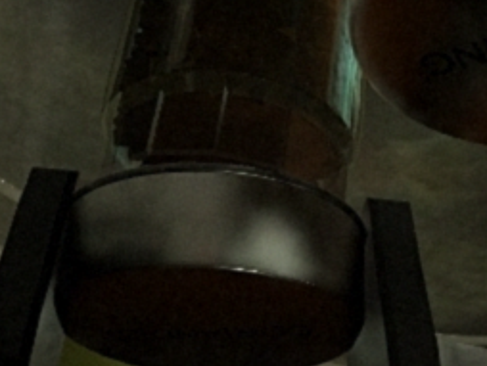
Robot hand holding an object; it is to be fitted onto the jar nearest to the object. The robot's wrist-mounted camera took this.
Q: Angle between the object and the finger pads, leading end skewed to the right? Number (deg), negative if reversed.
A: 0
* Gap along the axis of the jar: 5 mm

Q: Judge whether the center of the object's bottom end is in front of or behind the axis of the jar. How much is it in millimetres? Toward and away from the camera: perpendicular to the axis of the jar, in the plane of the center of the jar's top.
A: 3 mm in front

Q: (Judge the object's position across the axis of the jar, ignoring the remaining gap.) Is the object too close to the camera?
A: Yes.
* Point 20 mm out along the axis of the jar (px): [194, 340]
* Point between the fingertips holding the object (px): [212, 225]

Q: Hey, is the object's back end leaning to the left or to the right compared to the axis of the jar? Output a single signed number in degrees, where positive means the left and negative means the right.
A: -5
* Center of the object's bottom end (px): [212, 238]
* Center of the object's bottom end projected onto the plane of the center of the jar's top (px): [217, 206]

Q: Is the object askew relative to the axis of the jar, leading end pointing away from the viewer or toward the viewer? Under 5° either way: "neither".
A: neither
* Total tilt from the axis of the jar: 5°
